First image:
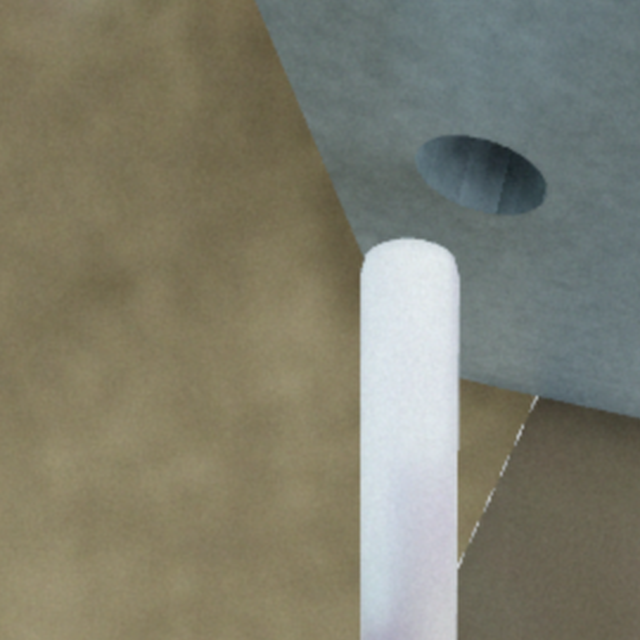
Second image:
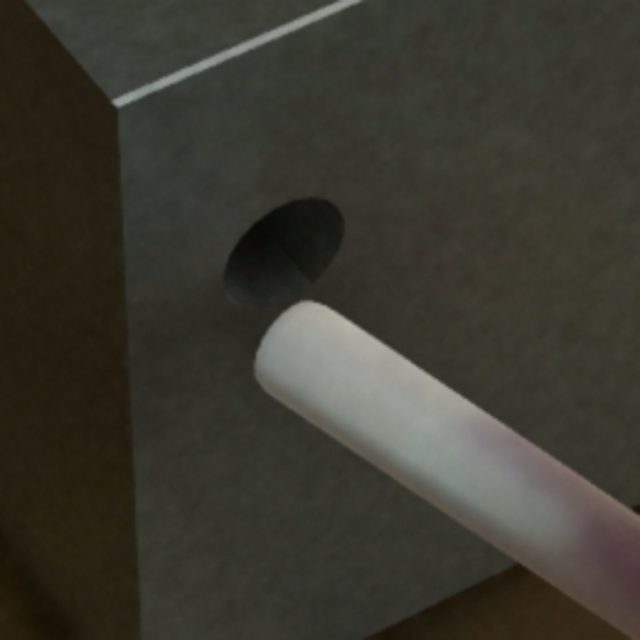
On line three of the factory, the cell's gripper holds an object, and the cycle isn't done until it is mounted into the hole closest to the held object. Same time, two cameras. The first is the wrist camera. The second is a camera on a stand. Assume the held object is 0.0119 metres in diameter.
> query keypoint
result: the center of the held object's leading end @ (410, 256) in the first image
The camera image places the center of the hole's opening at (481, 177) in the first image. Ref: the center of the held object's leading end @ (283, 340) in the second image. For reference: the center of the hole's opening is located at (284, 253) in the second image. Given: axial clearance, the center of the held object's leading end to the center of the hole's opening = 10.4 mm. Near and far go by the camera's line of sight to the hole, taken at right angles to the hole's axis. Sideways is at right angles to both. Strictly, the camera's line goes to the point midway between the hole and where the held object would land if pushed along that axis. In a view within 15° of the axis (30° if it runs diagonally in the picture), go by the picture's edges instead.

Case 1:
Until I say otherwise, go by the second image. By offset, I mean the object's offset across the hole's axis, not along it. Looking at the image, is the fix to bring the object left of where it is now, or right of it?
The fix is to bring it right.
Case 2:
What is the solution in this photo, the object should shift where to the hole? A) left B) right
B
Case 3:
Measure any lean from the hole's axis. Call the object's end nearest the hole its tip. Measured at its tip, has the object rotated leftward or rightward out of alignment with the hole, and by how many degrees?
Leftward, 14°
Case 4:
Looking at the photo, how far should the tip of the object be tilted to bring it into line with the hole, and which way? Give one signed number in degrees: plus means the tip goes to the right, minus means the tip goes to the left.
14°
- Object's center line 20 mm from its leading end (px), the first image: (409, 417)
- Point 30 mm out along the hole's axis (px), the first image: (421, 420)
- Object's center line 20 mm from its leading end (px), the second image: (413, 427)
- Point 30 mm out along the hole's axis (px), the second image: (427, 419)
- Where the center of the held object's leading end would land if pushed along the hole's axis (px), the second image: (235, 283)
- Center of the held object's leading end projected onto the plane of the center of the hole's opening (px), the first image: (430, 173)
